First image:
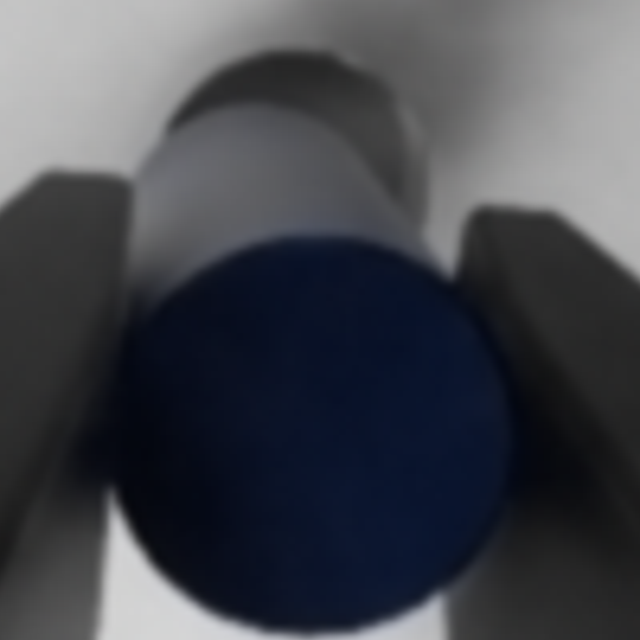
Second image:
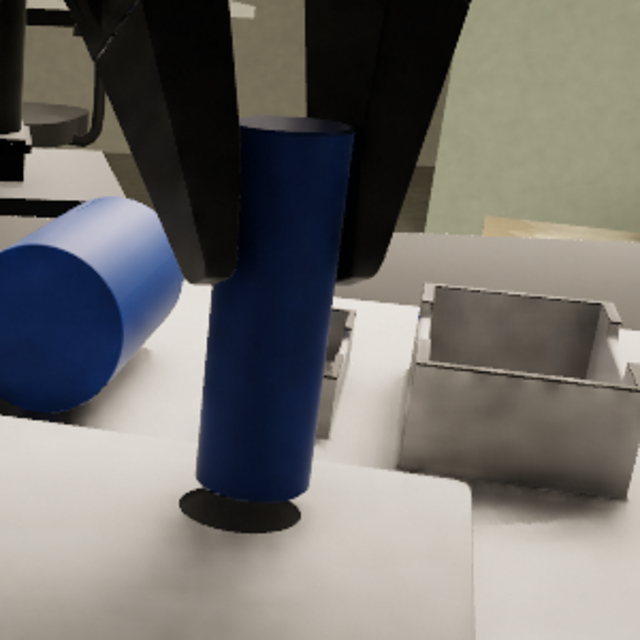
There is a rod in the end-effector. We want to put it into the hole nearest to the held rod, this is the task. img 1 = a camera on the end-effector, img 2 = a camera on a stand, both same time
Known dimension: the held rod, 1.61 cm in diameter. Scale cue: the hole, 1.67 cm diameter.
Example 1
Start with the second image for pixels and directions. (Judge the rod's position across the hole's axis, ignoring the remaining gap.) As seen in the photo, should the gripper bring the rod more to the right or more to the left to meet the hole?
It should bring it more to the left.

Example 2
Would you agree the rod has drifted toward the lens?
No

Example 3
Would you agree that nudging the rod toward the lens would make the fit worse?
No

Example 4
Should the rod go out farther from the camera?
No
